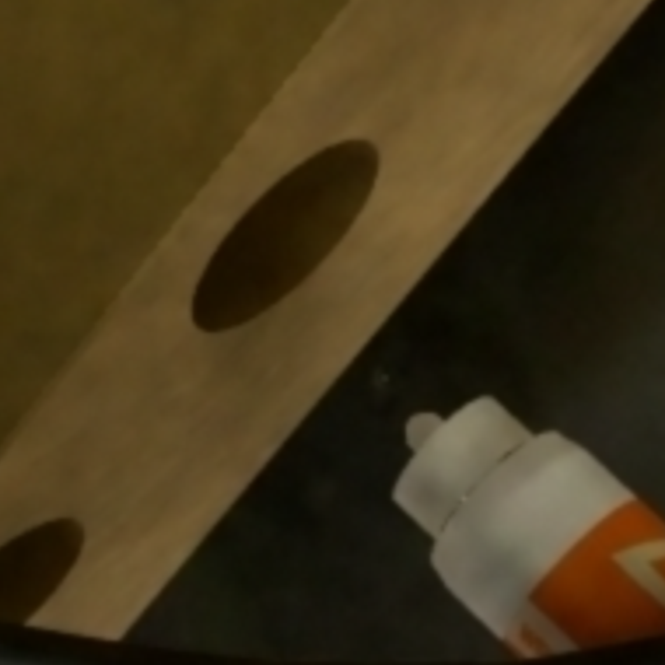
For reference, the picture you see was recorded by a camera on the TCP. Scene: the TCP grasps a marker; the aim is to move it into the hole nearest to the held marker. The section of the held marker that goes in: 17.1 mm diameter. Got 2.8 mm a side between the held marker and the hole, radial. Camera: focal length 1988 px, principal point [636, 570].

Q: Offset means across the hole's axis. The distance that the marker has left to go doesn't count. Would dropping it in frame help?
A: No
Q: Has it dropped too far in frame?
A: Yes
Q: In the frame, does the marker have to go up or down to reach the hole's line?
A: It has to go up in the frame.
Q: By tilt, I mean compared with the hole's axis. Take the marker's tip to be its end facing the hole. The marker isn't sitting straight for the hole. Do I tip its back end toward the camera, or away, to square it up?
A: Away
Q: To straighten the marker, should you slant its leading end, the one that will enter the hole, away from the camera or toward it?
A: toward
